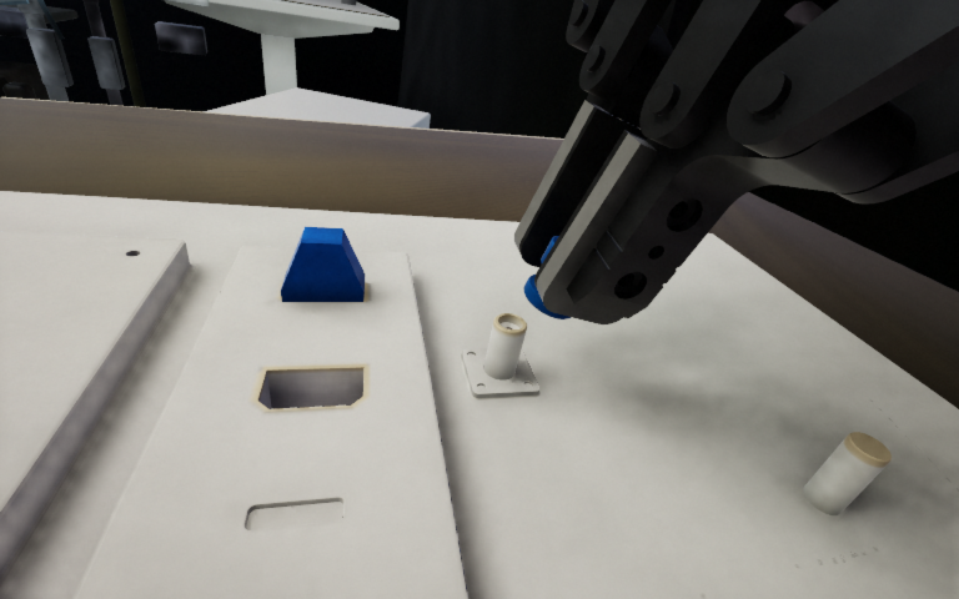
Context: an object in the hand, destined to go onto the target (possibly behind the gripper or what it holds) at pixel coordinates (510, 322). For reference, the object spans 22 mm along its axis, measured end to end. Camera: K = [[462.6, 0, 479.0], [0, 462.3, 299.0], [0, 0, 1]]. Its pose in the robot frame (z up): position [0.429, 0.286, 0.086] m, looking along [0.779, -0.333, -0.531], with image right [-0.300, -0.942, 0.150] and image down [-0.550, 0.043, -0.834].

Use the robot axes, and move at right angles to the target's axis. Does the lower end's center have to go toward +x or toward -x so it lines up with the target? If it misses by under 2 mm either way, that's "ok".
ok

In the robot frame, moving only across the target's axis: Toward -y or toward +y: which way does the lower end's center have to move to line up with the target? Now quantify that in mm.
+y, 9.5 mm

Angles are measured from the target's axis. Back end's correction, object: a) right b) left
b

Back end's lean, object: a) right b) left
a

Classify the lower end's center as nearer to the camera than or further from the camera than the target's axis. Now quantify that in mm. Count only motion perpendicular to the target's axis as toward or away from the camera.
further, 6.0 mm

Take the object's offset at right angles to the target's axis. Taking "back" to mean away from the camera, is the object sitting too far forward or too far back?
too far back

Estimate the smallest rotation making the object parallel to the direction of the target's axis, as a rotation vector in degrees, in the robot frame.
[-14, 5, 0]

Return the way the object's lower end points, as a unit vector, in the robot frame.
[0.09, 0.23, -0.97]
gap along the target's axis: 4.4 mm
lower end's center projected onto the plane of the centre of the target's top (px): (543, 316)
